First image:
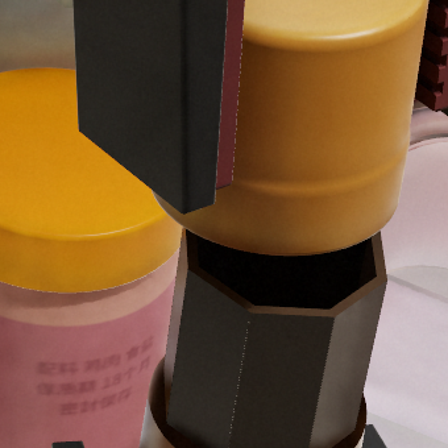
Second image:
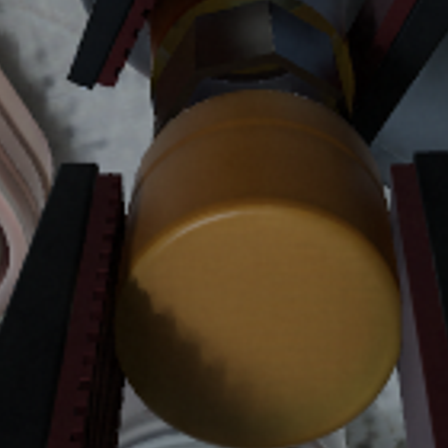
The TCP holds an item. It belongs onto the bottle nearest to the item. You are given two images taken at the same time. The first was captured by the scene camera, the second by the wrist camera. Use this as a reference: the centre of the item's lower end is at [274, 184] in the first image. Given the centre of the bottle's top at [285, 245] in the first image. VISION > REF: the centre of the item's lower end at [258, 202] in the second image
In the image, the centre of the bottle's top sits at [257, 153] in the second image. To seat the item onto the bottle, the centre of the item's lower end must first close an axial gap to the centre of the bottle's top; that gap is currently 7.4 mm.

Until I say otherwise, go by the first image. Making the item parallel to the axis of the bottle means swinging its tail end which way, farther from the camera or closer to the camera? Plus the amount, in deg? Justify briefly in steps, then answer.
Leading end at [274, 184]
20 mm back along its center line: [287, 53]
If it were straight, that would be at [294, 63]
The difference has a component of 9.2 px farther from the camera
At about 4.7 px/mm, that's 9.2 / 4.7 = 2.0 mm
Its tail end leans asin(2.0 / 20) = 6° that way, so its leading end points closer to the camera
=> 6° closer

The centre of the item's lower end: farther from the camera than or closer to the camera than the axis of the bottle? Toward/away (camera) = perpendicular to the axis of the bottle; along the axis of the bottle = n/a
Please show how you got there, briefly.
The first image: leading end at [274, 184], bottle at [285, 245]
The second image: leading end at [258, 202], bottle at [257, 153]
Let g be the gap along the axis, d the offset away from the first image's camera, and s the offset to the right in the first image
s ≈ -2.7 mm
In the first image it looks 7.6 mm out along the axis: 0.76 g + 0.65 d = 7.6
In the second image it looks -0.3 mm across the axis (right is positive): -0.71 d - 0.7 s = -0.3
Solving: g = 7.4 mm, d = 3.1 mm
=> Farther

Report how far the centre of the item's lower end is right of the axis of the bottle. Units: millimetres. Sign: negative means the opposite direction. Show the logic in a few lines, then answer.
Leading end at [274, 184], bottle at [285, 245]
Gap along the axis ≈ 7.4 mm
Pushed straight on, it lands at [268, 227]
Its miss has a component of 20.5 px left
Scale that way ≈ 7.56 px/mm
Offset = 20.5 / 7.56 = 2.7 mm
=> -2.7
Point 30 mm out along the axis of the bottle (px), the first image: [316, 65]
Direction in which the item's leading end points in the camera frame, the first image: [-0.16, 0.78, 0.60]
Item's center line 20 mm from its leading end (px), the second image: [259, 279]
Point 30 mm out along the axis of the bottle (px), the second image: [263, 239]
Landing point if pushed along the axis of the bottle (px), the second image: [257, 182]

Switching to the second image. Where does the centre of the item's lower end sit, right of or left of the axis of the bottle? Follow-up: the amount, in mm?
0.3 mm left
